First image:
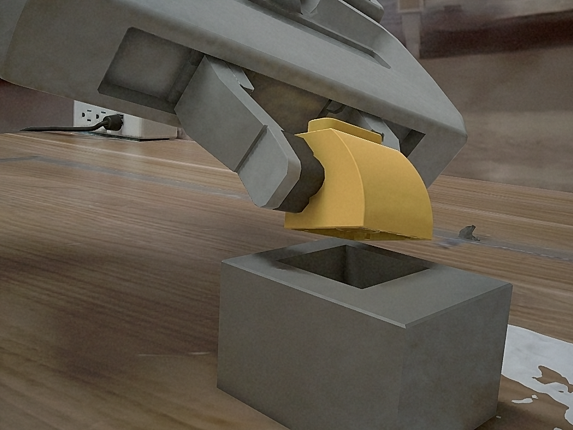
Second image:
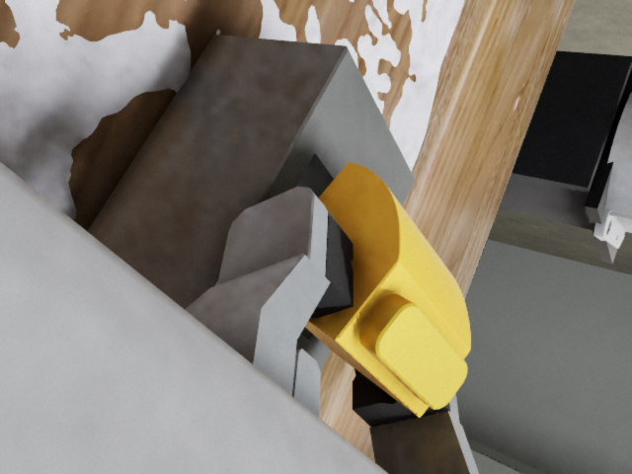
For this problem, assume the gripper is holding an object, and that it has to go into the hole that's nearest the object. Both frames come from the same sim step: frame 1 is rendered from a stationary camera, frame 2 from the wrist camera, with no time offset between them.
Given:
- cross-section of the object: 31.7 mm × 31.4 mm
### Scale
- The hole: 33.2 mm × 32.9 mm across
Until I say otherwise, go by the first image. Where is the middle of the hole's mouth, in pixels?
(352, 264)
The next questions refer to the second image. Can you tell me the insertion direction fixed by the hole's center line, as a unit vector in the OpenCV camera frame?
[-0.79, -0.25, 0.55]
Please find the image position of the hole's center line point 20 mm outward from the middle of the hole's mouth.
(387, 277)
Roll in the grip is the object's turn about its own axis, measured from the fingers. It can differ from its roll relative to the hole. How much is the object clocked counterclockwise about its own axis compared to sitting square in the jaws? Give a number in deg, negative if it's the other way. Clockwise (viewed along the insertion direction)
1
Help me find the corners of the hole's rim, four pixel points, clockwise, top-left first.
(314, 152), (367, 225), (309, 340), (240, 287)
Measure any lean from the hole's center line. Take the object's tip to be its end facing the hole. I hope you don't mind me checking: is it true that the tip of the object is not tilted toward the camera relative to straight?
Yes
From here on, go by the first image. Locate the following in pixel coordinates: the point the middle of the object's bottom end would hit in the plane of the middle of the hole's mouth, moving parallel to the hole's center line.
(355, 263)
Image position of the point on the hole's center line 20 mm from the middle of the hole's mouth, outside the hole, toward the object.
(358, 198)
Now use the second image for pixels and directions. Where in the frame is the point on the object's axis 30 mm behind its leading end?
(439, 316)
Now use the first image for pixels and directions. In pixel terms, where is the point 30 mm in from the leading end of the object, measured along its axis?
(364, 136)
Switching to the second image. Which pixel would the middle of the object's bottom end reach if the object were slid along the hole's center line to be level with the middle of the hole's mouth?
(308, 250)
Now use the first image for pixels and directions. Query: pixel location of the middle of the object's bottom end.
(357, 234)
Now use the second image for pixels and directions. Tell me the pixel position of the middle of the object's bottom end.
(340, 261)
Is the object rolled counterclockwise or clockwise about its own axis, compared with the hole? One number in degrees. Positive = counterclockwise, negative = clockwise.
-4
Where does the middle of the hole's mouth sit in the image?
(312, 252)
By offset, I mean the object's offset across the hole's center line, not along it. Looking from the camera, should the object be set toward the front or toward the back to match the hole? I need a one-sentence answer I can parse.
It should be set toward the back.
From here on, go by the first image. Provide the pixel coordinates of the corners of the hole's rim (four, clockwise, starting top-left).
(274, 260), (345, 244), (430, 268), (361, 289)
